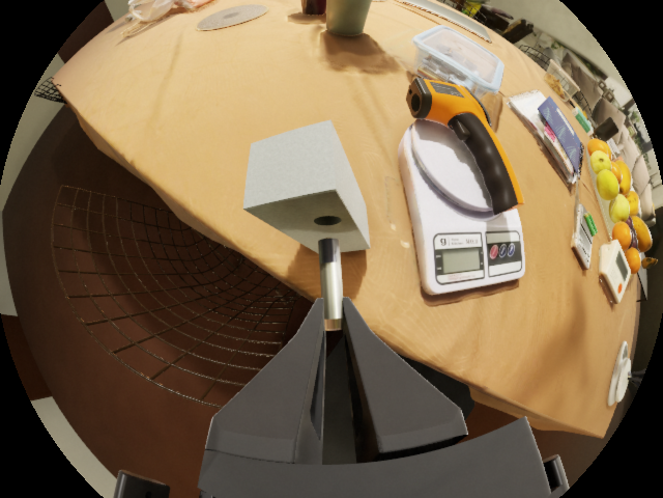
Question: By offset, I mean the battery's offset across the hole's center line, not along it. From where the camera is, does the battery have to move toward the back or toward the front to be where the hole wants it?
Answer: back

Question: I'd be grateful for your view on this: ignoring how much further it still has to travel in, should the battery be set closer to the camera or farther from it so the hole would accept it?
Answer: farther

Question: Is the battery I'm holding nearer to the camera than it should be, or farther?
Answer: It's nearer than it should be.
